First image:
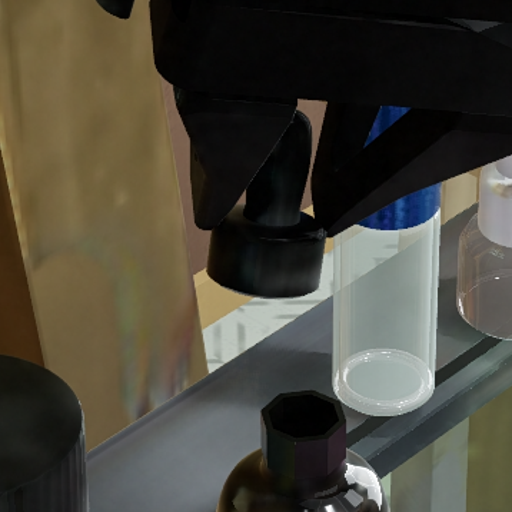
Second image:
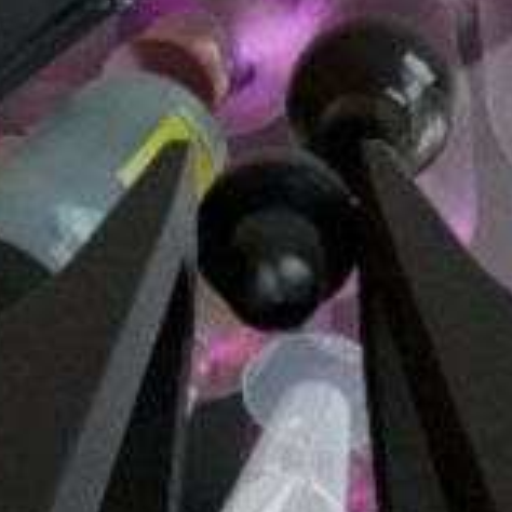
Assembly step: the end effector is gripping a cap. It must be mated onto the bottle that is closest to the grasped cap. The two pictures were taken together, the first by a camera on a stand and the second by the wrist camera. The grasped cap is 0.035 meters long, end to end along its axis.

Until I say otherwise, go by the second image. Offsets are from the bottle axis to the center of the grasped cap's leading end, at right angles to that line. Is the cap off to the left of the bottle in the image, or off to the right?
It's off to the left.
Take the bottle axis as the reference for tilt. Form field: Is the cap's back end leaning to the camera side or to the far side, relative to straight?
The back end leans 17° to the camera side.
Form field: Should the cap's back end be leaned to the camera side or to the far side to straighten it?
The back end should be leaned 17° to the far side.
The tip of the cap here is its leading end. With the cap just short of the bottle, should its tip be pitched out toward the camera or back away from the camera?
Out toward the camera
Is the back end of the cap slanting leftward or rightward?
It slants rightward.
